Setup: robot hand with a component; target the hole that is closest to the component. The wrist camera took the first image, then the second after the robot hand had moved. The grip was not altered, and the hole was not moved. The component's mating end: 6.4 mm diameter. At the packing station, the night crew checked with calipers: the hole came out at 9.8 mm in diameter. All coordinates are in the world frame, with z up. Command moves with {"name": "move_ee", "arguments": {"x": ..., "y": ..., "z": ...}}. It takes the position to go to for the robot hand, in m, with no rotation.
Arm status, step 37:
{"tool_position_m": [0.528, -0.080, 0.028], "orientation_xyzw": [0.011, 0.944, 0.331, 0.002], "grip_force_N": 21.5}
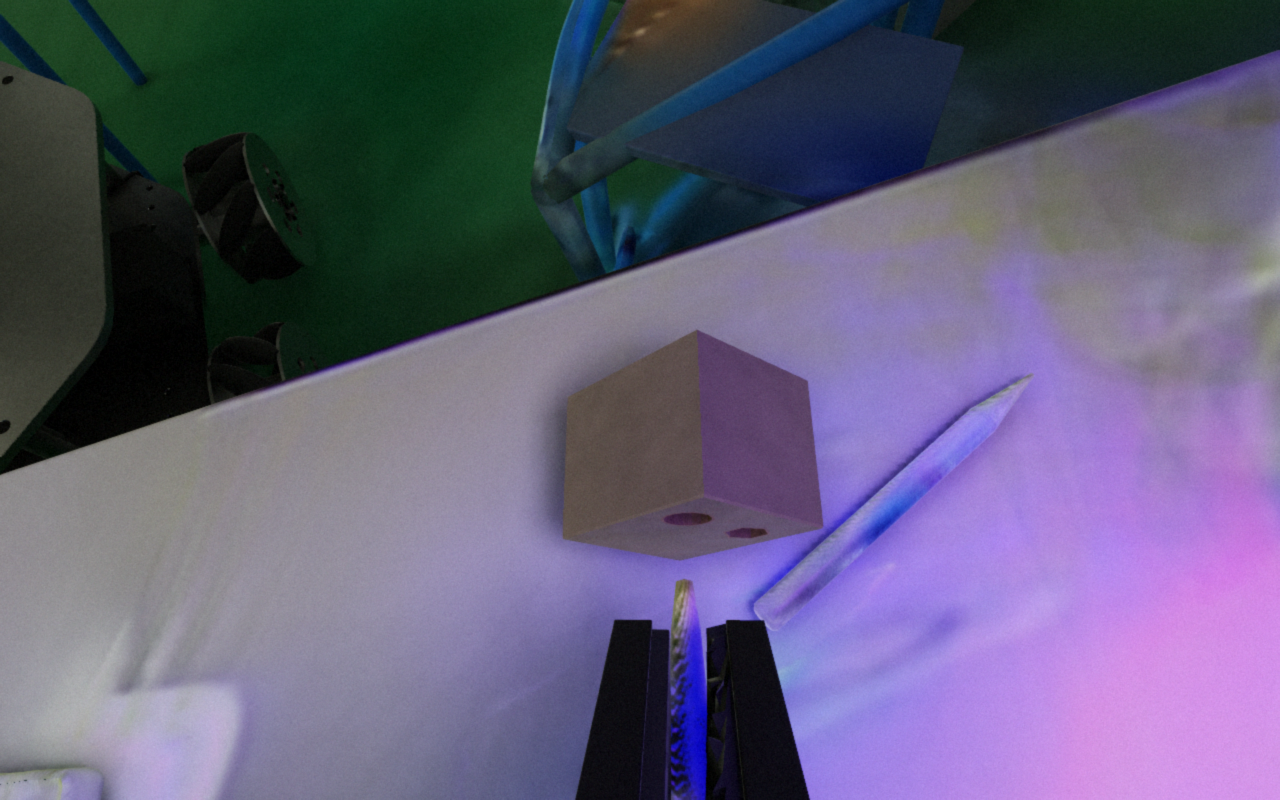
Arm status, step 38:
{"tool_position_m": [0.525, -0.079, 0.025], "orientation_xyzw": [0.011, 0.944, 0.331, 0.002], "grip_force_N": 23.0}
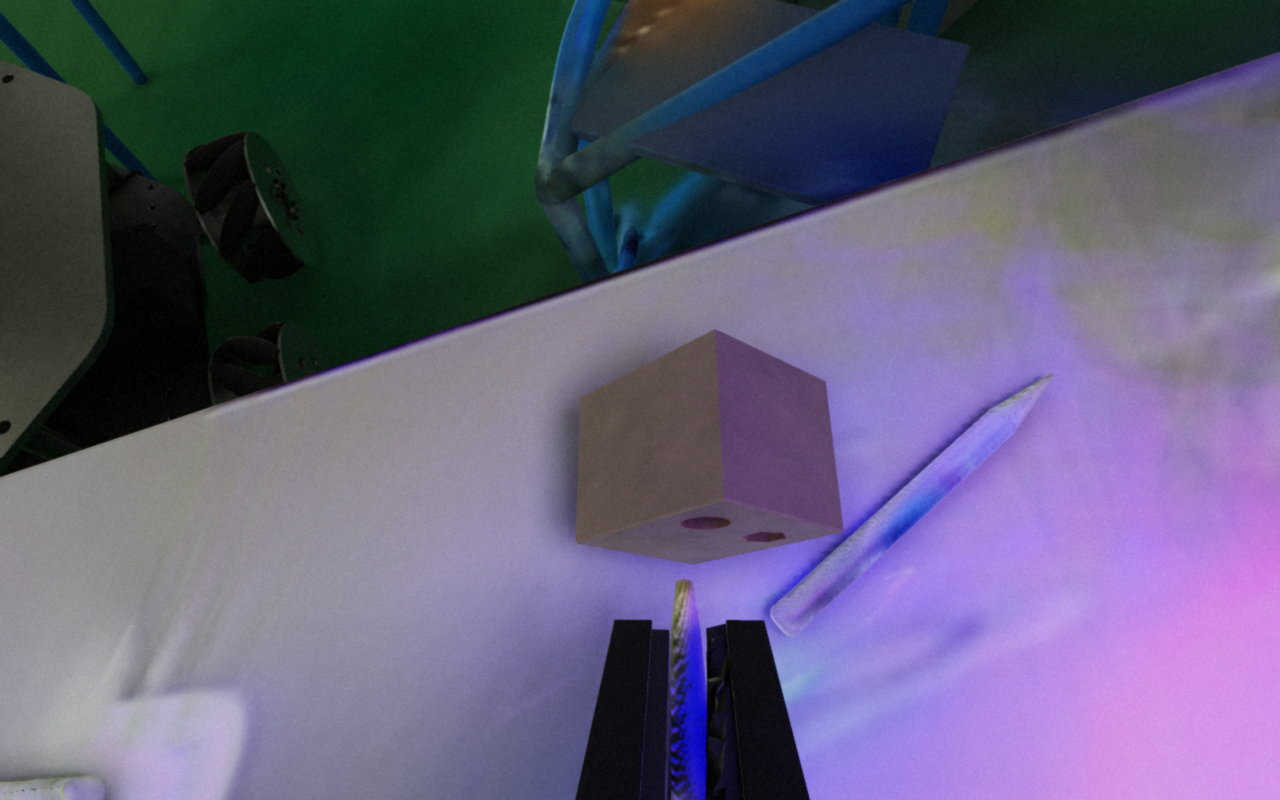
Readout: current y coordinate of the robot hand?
-0.079 m

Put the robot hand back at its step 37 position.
{"name": "move_ee", "arguments": {"x": 0.528, "y": -0.080, "z": 0.028}}
